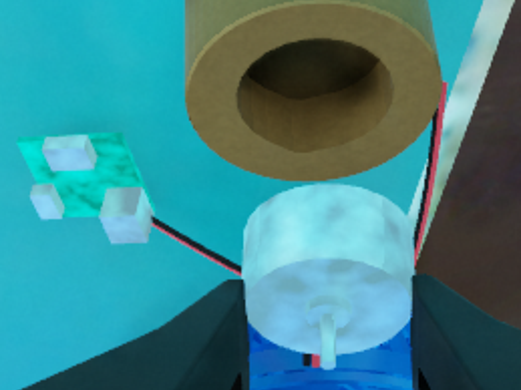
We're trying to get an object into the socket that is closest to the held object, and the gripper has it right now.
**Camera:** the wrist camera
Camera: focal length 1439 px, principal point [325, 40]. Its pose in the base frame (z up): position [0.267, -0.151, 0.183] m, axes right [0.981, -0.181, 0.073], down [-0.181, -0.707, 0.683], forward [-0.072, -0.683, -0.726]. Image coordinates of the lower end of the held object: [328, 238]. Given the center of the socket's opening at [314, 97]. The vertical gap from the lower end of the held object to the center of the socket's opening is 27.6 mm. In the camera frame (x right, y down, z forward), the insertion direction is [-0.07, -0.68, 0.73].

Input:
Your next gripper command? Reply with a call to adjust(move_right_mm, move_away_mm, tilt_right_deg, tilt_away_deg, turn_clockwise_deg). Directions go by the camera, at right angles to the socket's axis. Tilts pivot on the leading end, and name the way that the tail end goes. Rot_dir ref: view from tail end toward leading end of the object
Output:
adjust(-0.1, -0.3, 4, -1, 0)
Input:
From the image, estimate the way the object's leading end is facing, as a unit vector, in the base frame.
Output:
[0.08, 0.00, -1.00]
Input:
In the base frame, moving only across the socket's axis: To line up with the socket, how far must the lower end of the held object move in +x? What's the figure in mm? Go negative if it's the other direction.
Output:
0.0
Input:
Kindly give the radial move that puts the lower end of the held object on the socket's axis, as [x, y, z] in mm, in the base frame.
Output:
[0.0, 0.3, 0.0]
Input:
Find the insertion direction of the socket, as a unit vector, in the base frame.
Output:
[0.00, 0.00, -1.00]
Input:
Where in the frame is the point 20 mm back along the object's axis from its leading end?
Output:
[328, 358]
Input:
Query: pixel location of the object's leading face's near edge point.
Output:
[323, 183]
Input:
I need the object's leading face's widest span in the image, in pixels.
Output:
169 px
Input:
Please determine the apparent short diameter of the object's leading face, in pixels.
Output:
104 px
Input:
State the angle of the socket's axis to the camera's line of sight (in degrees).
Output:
46°
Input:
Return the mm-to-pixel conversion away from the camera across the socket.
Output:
4.5
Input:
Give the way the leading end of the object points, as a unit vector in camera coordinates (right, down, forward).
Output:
[0.00, -0.70, 0.72]
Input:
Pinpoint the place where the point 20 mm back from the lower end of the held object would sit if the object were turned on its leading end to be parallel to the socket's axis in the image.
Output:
[339, 356]
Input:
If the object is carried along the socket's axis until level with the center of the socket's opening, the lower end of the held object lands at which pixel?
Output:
[315, 99]
